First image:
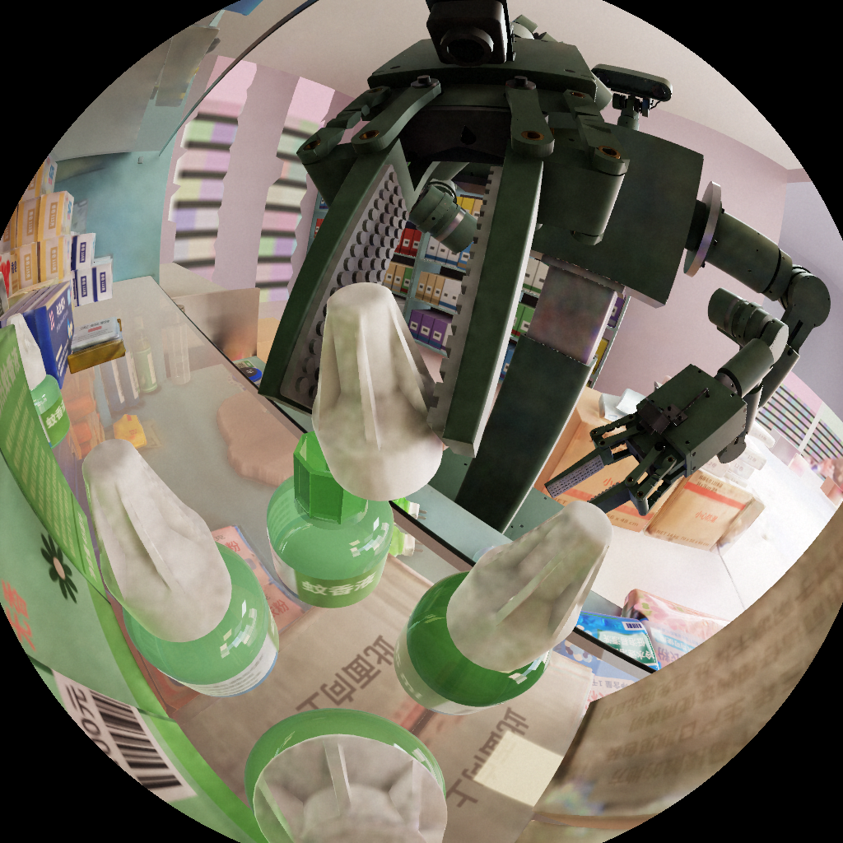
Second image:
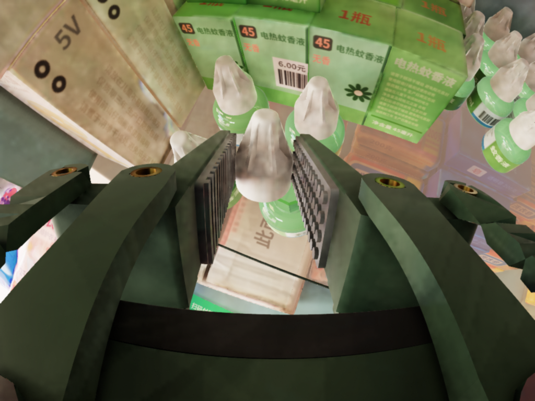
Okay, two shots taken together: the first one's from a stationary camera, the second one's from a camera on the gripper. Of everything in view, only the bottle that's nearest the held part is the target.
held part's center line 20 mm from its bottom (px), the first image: (373, 386)
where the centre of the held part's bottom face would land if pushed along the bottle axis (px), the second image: (265, 184)
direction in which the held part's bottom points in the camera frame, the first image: [0.01, 0.65, 0.76]
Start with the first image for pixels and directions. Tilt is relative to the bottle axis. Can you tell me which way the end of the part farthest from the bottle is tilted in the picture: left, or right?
Left
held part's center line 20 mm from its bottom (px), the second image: (264, 150)
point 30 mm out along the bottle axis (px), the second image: (287, 161)
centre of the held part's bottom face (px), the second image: (263, 180)
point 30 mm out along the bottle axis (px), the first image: (348, 337)
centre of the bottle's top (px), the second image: (290, 184)
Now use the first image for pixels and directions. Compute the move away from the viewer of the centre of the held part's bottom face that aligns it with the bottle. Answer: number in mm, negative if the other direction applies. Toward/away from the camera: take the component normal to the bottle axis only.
4.9
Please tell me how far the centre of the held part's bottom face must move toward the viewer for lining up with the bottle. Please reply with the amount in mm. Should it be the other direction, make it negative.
-4.9
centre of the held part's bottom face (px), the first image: (384, 449)
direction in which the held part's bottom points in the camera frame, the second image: [-0.03, 0.60, 0.80]
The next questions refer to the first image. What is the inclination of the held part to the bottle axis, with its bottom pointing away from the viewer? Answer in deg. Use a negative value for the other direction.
18
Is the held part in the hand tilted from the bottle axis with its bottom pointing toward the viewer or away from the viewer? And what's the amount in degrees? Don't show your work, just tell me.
away, 18 deg
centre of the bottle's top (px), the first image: (335, 450)
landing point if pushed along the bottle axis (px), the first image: (380, 470)
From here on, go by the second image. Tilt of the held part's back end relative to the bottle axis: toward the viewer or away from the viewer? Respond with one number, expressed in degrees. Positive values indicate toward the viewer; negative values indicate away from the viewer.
-20
